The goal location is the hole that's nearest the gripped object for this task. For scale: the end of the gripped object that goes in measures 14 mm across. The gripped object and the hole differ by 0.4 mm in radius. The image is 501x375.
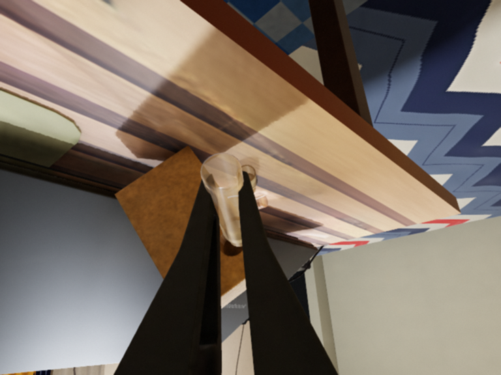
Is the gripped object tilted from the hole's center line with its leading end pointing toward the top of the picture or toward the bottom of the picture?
down
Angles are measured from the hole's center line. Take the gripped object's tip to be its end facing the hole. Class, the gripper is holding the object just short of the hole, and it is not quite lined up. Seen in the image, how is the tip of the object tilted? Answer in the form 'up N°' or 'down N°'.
down 5°
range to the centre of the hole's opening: 18.3 cm
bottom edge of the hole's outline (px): [231, 256]
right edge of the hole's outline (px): [245, 242]
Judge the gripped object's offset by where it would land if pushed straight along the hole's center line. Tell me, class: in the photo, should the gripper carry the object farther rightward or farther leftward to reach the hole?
It should carry it farther leftward.
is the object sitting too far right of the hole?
yes
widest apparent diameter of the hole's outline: 28 px
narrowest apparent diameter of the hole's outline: 26 px
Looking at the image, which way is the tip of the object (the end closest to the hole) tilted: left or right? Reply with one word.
left
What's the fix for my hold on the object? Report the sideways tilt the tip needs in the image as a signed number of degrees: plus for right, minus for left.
4°
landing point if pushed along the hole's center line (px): [241, 241]
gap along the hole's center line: 9.2 mm
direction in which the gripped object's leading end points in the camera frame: [0.05, 0.47, 0.88]
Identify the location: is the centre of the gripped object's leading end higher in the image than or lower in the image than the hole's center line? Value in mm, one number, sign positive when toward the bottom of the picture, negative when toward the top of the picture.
-0.6
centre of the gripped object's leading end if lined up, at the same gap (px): [228, 238]
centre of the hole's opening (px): [231, 242]
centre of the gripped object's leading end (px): [239, 237]
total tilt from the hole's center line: 6°
